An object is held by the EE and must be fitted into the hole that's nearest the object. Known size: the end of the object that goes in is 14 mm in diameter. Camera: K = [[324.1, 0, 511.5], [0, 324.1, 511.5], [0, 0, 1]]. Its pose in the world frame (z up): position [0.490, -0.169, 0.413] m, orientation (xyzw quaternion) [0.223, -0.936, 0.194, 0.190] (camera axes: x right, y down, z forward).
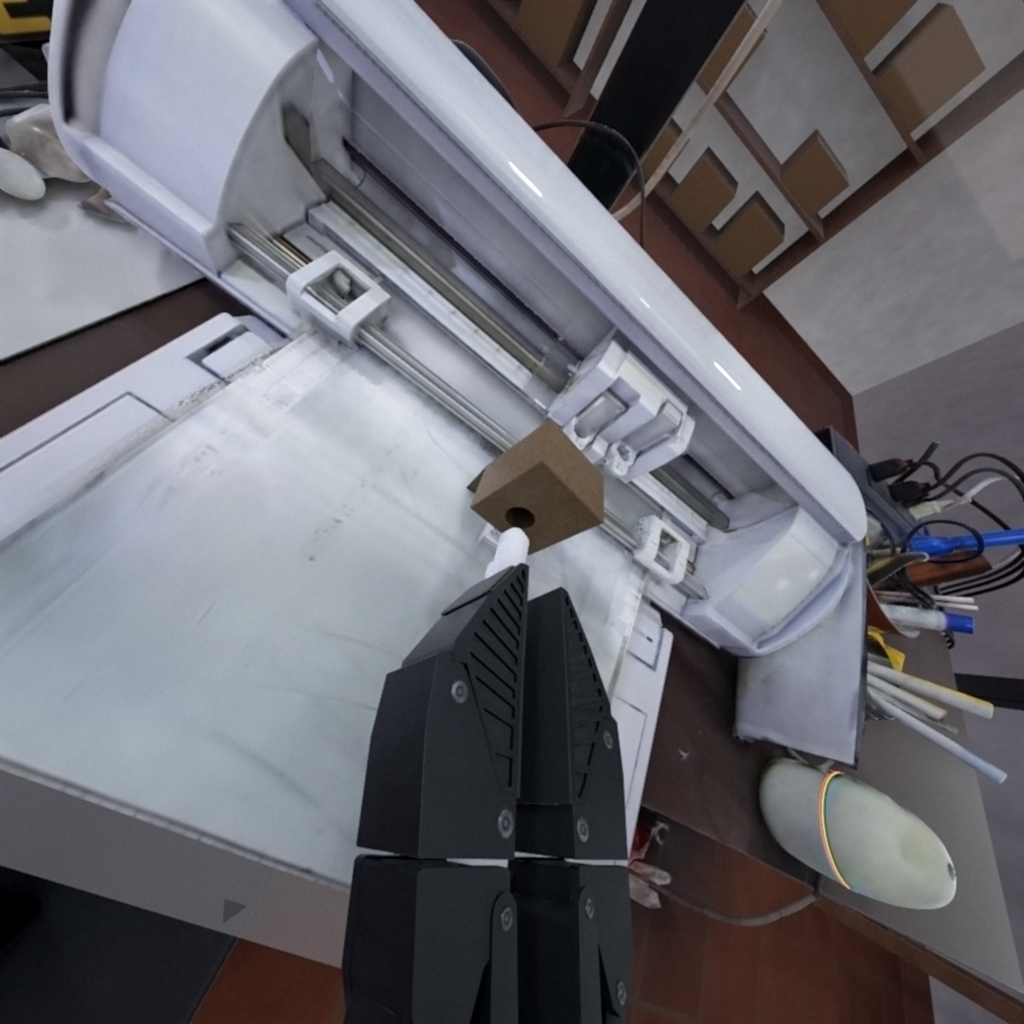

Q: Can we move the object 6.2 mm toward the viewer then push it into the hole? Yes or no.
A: No. That move goes the wrong way. Tilt the object's rear end 8° toward the viewer, pivoting on its leading end. Shift the object 6.2 mm away from the viewer. Then push it straight in.
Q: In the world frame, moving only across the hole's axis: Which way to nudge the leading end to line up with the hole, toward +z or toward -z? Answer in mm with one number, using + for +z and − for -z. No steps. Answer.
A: -5.3
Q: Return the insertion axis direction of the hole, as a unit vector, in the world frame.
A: [0.00, -0.95, -0.31]
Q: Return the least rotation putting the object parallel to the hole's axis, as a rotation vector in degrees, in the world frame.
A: [7, 1, -4]
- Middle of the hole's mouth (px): [520, 518]
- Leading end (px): [516, 531]
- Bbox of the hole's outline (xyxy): [505, 507, 535, 528]
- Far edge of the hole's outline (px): [517, 528]
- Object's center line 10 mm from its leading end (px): [512, 548]
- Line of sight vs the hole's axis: 47°
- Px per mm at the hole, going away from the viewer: 1.3
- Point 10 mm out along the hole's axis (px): [516, 532]
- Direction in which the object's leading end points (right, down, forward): [0.19, -0.79, 0.59]
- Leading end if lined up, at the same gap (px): [515, 539]
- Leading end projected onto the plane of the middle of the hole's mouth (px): [521, 510]
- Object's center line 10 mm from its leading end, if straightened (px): [512, 547]
